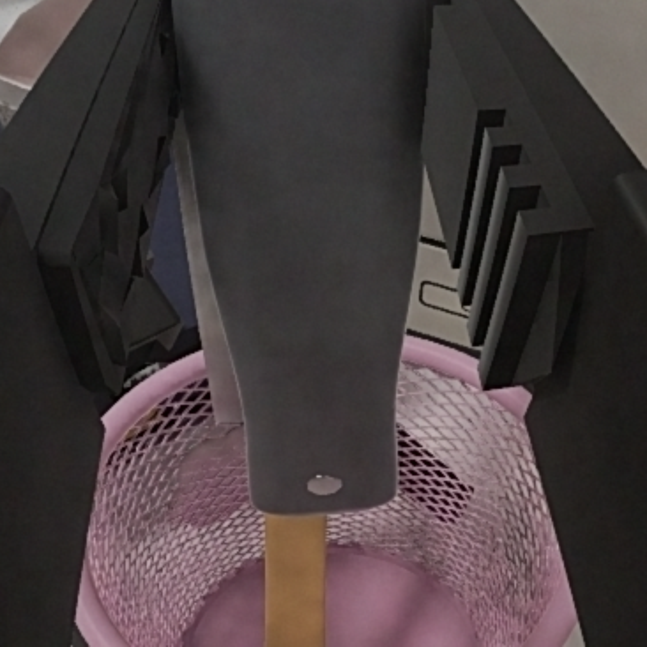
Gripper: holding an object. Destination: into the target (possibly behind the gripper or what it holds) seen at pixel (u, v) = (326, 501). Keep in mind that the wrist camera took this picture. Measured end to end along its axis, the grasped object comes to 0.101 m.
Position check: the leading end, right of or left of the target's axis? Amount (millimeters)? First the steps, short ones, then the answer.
Leading end at (323, 498), target at (326, 501)
Gap along the axis ≈ 2.1 mm
Pushed straight in, it lands at (324, 504)
Its miss has a component of 2.4 px left
Scale that way ≈ 6.46 px/mm
Offset = 2.4 / 6.46 = 0.4 mm
Answer: 0.4 mm left
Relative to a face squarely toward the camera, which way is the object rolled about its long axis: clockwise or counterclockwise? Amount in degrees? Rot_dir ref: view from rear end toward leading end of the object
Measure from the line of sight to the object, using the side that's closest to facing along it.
2° counterclockwise
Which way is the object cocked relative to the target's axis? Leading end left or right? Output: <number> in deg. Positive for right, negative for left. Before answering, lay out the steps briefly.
Leading end at (323, 498)
50 mm back along its center line: (311, 251)
If it were straight, that would be at (317, 266)
The difference has a component of 5.6 px left
At about 9.02 px/mm, that's 5.6 / 9.02 = 0.6 mm
Its rear end leans asin(0.6 / 50) = 1° that way, so its leading end points right
Answer: 1
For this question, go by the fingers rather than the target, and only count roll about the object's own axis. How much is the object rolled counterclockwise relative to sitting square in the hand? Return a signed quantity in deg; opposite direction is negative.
1
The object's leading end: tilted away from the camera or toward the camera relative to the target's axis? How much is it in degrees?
3° toward
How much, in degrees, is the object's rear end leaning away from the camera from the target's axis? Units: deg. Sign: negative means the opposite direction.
3
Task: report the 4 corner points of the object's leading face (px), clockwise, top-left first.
(262, 480), (381, 472), (388, 513), (262, 521)
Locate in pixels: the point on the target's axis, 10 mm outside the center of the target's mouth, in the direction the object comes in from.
(325, 470)
